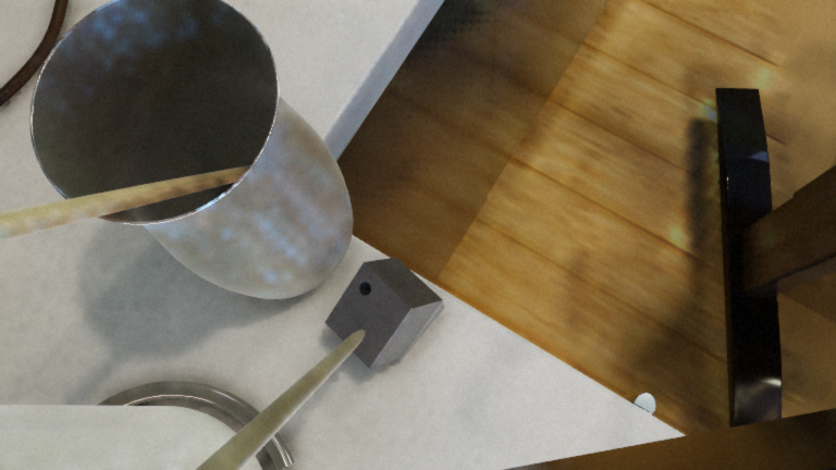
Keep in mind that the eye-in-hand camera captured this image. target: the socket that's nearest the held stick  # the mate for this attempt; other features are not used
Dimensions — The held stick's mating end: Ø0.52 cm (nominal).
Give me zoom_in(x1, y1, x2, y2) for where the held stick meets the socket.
zoom_in(250, 240, 410, 400)
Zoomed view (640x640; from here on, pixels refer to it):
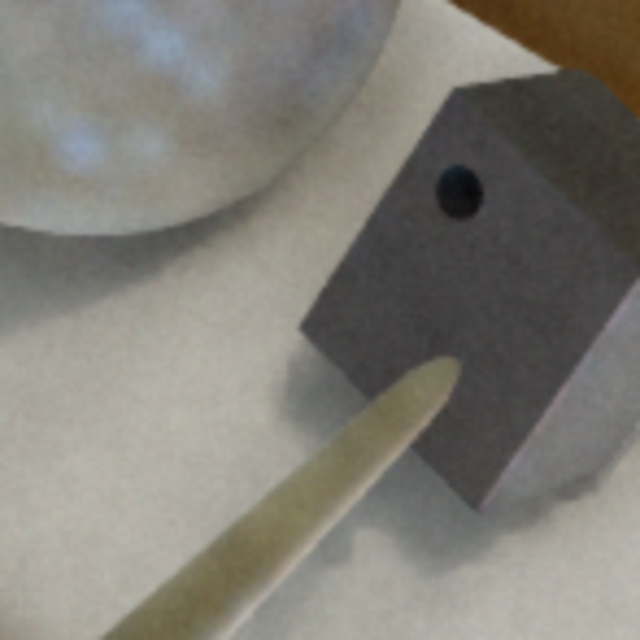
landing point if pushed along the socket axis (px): (514, 346)
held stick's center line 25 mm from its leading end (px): (406, 407)
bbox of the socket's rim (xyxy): [436, 165, 482, 220]
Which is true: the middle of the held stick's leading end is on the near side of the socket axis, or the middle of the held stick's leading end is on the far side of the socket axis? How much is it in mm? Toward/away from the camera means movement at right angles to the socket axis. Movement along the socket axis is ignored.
2 mm to the near side
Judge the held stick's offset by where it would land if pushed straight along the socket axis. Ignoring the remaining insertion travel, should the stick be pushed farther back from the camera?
Yes.
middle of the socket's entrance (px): (459, 193)
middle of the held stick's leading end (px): (448, 366)
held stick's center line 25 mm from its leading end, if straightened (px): (312, 408)
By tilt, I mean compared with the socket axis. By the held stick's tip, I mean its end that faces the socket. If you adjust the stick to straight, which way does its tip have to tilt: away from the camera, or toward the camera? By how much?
Toward the camera, 23.5 degrees
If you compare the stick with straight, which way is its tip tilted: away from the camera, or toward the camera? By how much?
Away from the camera, 23.5 degrees
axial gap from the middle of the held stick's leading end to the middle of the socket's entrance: 13 mm
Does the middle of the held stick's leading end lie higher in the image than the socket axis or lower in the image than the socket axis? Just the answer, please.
lower
